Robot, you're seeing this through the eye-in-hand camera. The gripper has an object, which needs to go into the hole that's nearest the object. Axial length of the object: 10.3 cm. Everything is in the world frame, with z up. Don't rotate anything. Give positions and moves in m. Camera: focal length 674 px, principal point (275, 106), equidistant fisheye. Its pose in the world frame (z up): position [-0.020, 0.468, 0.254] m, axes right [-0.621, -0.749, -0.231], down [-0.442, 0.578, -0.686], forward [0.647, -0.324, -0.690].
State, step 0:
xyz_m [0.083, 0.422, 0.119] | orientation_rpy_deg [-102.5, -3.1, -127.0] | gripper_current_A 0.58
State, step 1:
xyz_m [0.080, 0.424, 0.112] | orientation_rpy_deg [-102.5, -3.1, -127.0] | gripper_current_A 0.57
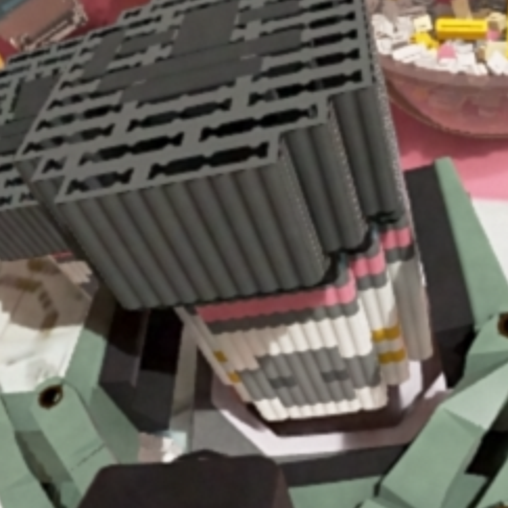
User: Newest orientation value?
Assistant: [-102.5, -3.1, -127.0]
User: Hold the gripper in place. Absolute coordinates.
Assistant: [0.080, 0.424, 0.112]
